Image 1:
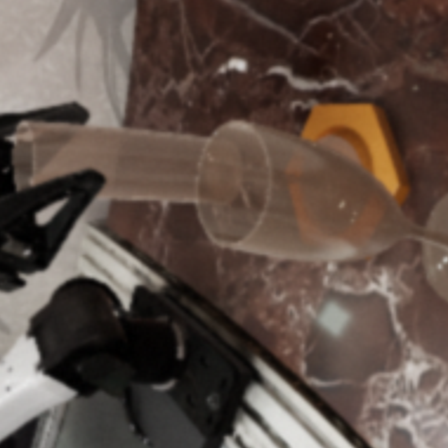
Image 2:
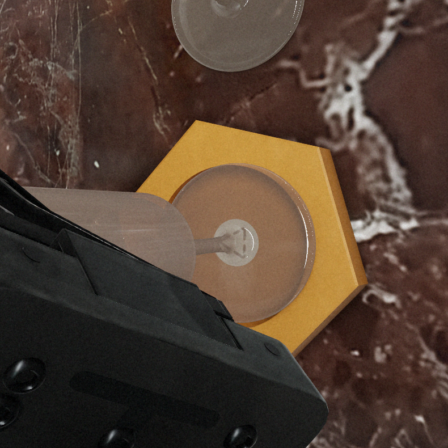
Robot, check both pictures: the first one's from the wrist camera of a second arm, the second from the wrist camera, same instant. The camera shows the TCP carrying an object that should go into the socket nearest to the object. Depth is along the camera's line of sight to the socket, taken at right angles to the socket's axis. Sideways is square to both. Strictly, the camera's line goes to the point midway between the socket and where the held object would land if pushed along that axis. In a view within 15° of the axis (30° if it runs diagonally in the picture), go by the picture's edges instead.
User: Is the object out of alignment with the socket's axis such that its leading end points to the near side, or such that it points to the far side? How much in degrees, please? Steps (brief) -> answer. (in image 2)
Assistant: If it were straight, the object would be seen about 24° from end-on
It's seen about 18° from end-on
Its back end leans 24 - 18 = 6° to the near side, so its leading end points to the far side
=> Far side, 6°

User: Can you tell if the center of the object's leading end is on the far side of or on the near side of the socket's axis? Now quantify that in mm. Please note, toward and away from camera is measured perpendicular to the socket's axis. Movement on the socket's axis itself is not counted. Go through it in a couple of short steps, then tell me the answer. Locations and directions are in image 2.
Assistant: Image 2: leading end at (237, 242), socket at (228, 246)
Image 1: leading end at (331, 185), socket at (336, 176)
Let g be the gap along the axis, d the offset away from image 2's camera, and s the offset downward in image 2
s ≈ -1.8 mm
In image 2 it looks -4.2 mm out along the axis: 0.41 g + 0.91 d = -4.2
In image 1 it looks 2.8 mm out along the axis: 0.66 g - 0.06 d + 0.74 s = 2.8
Solving: g = 5.6 mm, d = -7.1 mm
=> Near side, 7.1 mm
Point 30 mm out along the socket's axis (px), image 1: (311, 168)
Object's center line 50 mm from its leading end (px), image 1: (284, 178)
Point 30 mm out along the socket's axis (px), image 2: (198, 248)
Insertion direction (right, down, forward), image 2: [0.51, 0.05, 0.86]
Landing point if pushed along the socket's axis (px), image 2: (242, 242)
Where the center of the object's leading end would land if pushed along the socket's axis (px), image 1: (336, 186)
